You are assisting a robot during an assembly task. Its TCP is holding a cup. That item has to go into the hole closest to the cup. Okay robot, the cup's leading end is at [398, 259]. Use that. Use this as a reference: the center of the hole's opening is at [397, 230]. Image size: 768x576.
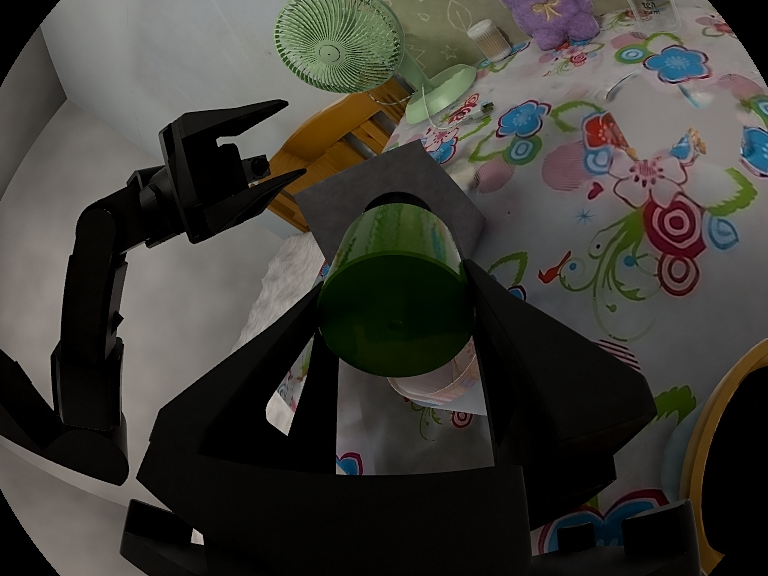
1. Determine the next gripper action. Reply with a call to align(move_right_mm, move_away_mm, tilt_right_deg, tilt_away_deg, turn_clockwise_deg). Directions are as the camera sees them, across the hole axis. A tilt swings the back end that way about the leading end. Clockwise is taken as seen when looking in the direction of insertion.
align(-0.6, 6.7, 1, -5, 0)
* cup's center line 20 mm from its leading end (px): [397, 283]
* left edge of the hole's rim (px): [358, 229]
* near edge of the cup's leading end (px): [399, 203]
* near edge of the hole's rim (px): [398, 191]
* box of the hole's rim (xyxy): [359, 191, 436, 265]
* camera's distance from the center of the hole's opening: 20.2 cm
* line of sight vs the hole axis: 16°
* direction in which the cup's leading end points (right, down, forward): [0.06, -0.54, 0.84]
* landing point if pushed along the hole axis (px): [398, 220]
